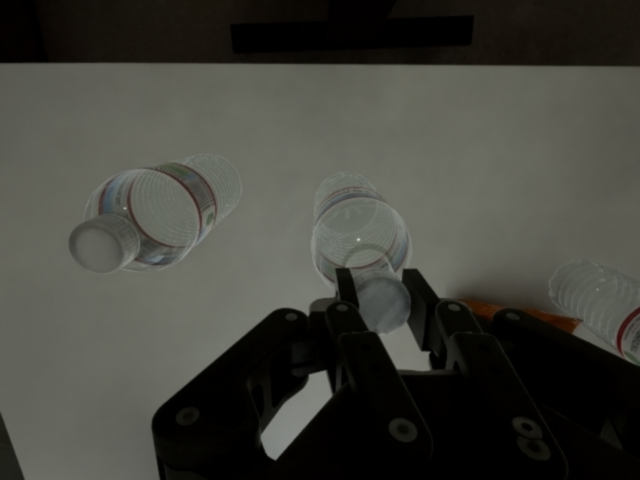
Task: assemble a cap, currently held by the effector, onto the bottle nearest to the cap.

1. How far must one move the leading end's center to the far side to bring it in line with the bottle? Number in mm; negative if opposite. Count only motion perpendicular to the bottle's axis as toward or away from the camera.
-3.2
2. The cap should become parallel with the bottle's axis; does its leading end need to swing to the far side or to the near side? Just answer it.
near side
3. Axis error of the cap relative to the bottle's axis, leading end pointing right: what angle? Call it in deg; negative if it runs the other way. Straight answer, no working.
-4
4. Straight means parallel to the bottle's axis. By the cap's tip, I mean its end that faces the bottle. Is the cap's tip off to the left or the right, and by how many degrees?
The left, 4°
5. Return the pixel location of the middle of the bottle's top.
(367, 269)
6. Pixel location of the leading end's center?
(375, 296)
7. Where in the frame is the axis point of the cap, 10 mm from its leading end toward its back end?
(379, 303)
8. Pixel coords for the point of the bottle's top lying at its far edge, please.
(375, 293)
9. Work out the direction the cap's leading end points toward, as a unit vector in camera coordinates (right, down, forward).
[-0.02, -0.17, 0.99]
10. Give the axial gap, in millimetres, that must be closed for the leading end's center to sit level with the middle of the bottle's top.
24.8 mm
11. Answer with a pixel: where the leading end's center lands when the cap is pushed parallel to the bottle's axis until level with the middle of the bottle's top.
(368, 275)
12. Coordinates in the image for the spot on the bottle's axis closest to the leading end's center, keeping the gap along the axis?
(374, 290)
